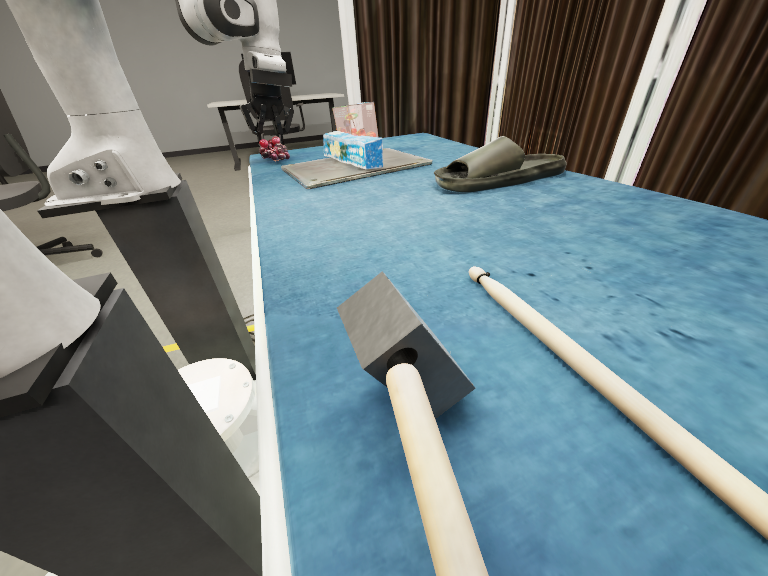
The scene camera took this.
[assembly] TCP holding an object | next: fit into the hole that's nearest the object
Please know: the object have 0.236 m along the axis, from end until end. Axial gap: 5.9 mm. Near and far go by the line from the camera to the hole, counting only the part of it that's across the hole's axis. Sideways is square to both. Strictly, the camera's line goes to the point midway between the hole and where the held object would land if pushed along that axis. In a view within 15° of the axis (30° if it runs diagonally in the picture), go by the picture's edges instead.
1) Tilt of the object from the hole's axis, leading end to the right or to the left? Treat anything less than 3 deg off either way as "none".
right

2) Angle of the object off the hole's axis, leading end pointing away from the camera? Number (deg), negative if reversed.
-10

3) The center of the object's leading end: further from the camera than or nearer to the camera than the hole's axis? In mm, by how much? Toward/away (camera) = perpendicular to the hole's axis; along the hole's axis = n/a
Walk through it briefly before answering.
Leading end at x=399, y=368, hole at x=402, y=360
Gap along the axis ≈ 5.9 mm
Pushed straight in, it lands at x=394, y=359
Its miss has a component of 5.4 px nearer to the camera
Scale that way ≈ 1.38 px/mm
Offset = 5.4 / 1.38 = 3.9 mm
Final answer: 3.9 mm nearer

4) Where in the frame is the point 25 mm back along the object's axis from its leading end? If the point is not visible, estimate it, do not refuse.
x=415, y=425

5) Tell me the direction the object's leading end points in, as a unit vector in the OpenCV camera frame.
[-0.22, -0.72, 0.66]

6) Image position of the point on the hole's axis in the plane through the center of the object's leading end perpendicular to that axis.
x=407, y=369

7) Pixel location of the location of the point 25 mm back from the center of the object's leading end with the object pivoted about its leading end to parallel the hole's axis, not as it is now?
x=425, y=415
